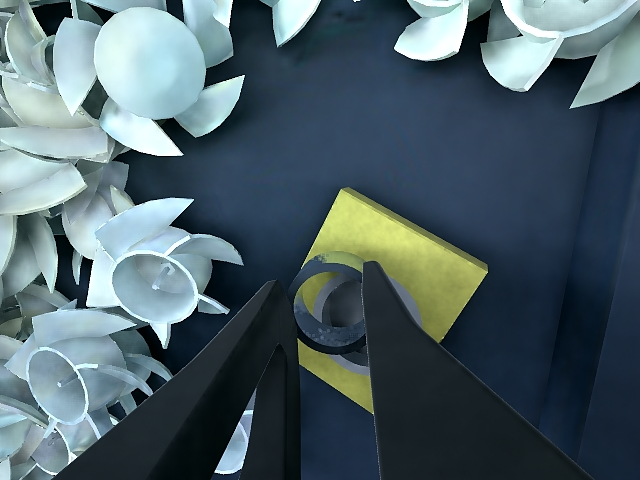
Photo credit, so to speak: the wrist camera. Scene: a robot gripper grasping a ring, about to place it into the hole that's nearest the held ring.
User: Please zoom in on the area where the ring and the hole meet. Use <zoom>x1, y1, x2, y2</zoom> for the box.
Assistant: <zoom>200, 180, 490, 470</zoom>
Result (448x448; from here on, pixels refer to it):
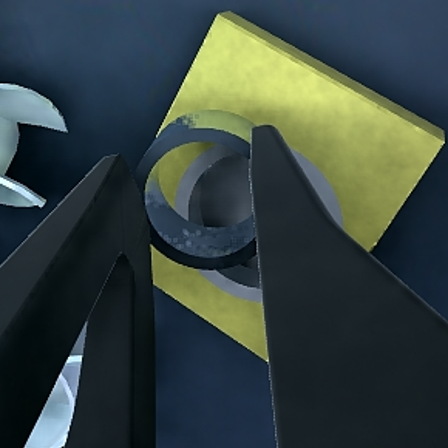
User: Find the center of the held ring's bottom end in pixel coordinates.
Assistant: (213, 175)
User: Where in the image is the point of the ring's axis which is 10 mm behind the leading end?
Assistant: (206, 197)
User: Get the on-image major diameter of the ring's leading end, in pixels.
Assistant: 137 px
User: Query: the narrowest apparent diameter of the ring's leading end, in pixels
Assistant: 128 px
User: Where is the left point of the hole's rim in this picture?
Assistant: (187, 212)
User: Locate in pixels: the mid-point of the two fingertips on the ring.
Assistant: (197, 170)
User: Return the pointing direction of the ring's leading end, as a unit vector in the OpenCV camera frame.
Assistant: [0.15, -0.22, 0.96]
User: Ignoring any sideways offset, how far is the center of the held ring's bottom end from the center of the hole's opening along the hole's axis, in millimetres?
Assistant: 4 mm
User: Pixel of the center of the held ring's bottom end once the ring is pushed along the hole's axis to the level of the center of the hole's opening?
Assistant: (220, 168)
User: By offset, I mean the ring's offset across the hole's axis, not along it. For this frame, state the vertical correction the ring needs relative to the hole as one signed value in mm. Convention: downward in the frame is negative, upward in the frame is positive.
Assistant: -9 mm
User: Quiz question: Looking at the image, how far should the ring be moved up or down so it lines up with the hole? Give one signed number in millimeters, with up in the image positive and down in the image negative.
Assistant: -9 mm
